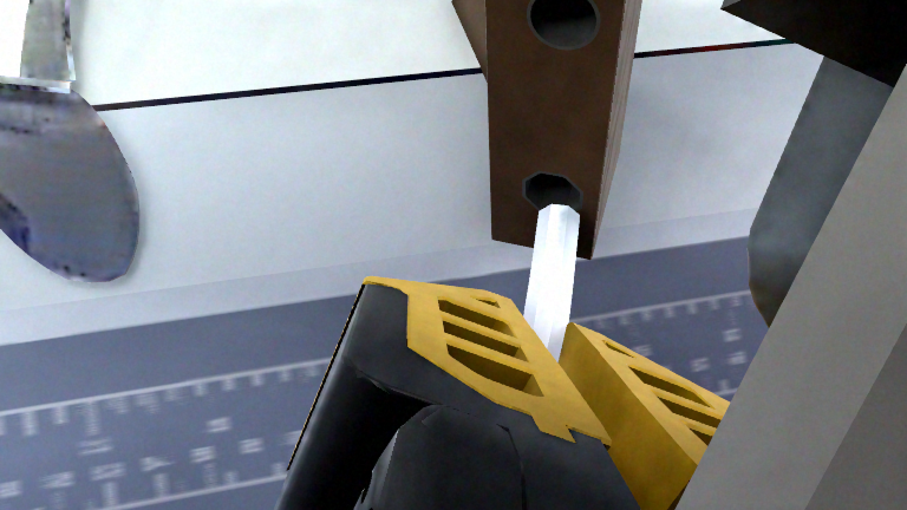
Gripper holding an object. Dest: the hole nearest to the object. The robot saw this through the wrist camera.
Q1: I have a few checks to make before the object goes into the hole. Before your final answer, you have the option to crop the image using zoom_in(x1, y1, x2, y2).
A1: zoom_in(410, 140, 670, 400)
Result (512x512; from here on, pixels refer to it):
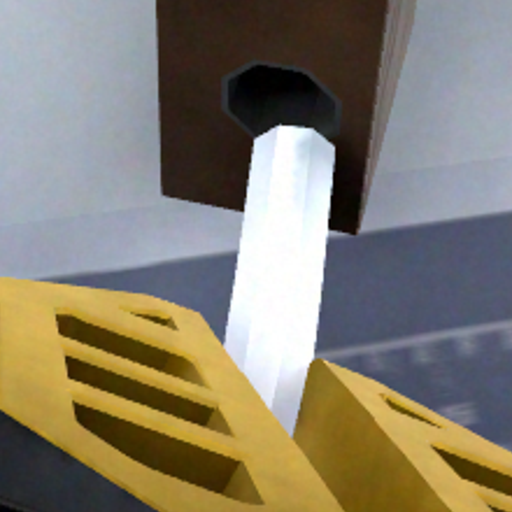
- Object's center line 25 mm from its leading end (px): (258, 366)
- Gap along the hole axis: 4.1 mm
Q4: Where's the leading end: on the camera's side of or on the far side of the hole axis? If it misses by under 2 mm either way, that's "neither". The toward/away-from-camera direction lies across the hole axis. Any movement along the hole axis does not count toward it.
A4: neither
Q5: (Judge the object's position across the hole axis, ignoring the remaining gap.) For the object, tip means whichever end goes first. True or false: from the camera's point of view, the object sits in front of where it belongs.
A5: False
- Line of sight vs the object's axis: 49.5 degrees
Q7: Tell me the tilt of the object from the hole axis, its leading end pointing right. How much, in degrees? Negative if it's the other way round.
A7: -5.6
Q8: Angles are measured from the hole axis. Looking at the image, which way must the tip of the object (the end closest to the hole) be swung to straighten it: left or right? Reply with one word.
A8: right
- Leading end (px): (294, 153)
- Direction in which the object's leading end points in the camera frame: [0.21, -0.78, 0.59]
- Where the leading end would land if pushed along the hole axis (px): (303, 123)
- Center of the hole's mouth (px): (280, 105)
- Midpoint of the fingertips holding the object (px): (229, 374)
